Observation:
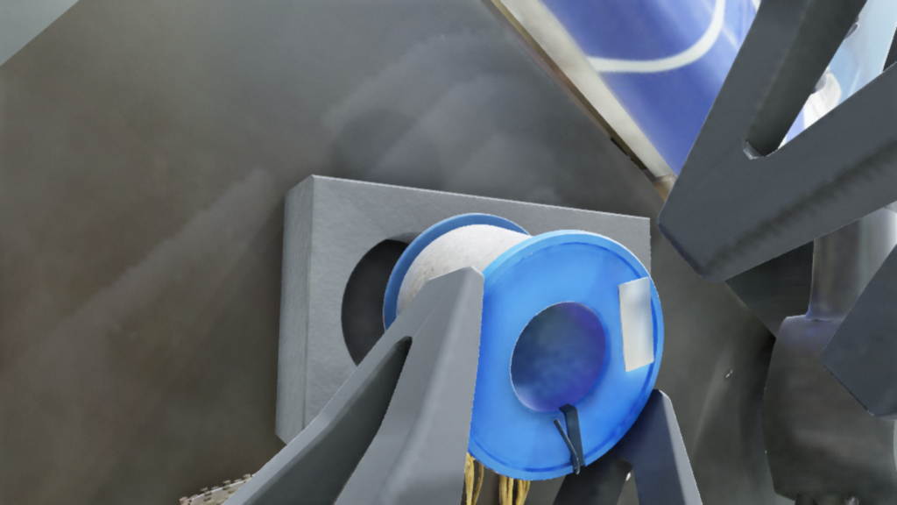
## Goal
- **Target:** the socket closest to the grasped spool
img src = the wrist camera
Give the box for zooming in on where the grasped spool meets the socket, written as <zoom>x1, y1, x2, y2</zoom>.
<zoom>230, 25, 710, 505</zoom>
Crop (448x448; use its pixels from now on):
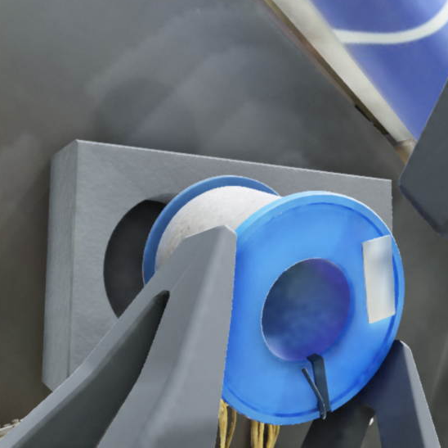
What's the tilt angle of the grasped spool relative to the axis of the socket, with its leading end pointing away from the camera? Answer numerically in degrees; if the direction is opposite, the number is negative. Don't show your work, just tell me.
5
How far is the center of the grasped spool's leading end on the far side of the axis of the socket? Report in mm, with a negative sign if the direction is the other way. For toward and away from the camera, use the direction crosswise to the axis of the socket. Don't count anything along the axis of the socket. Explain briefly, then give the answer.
Leading end at [224, 260], socket at [176, 268]
Gap along the axis ≈ 37.3 mm
Pushed straight in, it lands at [166, 259]
Its miss has a component of 10.8 px towards the camera
Scale that way ≈ 2.64 px/mm
Offset = 10.8 / 2.64 = 4.1 mm
So: -4.1
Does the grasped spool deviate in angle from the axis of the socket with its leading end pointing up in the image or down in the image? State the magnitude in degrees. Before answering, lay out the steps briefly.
Leading end at [224, 260]
30 mm back along its center line: [281, 294]
If it were straight, that would be at [294, 261]
The difference has a component of 33.7 px down in the image
At about 4.5 px/mm, that's 33.7 / 4.5 = 7.5 mm
Its rear end leans asin(7.5 / 30) = 14° that way, so its leading end points up in the image
So: up, 14°
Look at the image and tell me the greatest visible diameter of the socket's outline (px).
154 px
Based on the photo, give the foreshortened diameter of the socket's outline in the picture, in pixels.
136 px
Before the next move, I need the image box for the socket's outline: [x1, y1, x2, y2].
[103, 192, 240, 346]
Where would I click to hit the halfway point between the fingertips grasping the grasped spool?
[303, 293]
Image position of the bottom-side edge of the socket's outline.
[174, 346]
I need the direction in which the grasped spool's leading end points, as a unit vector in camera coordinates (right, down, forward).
[-0.39, -0.17, 0.91]
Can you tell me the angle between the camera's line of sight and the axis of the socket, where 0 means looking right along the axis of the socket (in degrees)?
27°
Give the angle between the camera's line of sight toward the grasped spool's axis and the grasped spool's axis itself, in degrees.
30°
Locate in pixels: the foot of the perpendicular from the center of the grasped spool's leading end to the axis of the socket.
[236, 271]
